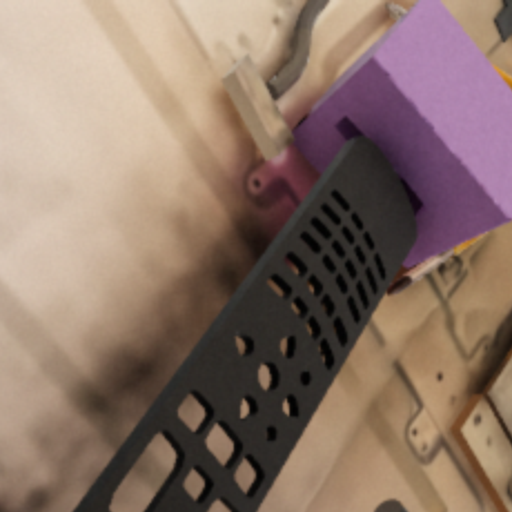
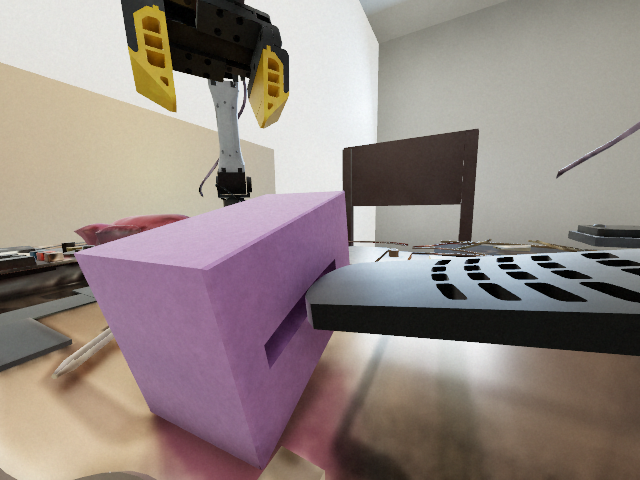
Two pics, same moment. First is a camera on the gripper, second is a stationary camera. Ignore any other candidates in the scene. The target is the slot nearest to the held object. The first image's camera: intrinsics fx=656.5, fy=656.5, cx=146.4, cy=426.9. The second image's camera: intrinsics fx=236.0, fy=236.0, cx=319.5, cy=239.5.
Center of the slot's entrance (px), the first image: (381, 167)
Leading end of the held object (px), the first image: (390, 179)
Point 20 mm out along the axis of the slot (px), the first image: (357, 198)
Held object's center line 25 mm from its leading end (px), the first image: (366, 216)
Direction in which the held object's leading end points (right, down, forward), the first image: [0.53, -0.73, 0.42]
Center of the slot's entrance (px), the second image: (310, 298)
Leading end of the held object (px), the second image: (324, 285)
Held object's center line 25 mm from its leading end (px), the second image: (399, 285)
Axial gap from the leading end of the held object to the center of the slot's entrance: 3 mm
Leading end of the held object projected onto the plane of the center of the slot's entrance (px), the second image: (316, 284)
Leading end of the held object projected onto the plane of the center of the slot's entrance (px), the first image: (394, 174)

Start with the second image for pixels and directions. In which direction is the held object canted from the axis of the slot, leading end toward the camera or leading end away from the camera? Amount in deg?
4 degrees away

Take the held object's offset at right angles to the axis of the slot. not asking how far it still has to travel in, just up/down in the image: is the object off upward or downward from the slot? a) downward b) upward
b

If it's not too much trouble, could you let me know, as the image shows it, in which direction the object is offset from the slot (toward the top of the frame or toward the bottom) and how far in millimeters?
Toward the top of the frame, 5 mm

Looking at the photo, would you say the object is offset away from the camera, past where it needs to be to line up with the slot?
Yes

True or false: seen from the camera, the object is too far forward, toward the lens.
False

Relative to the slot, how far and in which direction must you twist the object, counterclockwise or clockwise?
Twist it 13° counterclockwise.

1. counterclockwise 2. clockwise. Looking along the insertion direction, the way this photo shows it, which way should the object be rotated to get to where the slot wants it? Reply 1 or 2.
1

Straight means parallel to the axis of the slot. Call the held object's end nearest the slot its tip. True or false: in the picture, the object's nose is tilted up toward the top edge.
False

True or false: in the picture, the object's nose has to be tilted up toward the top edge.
True

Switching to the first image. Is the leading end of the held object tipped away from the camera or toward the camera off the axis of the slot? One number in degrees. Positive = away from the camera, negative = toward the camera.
7

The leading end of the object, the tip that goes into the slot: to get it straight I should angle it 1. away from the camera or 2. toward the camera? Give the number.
2

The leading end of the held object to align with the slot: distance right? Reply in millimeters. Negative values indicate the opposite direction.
-6
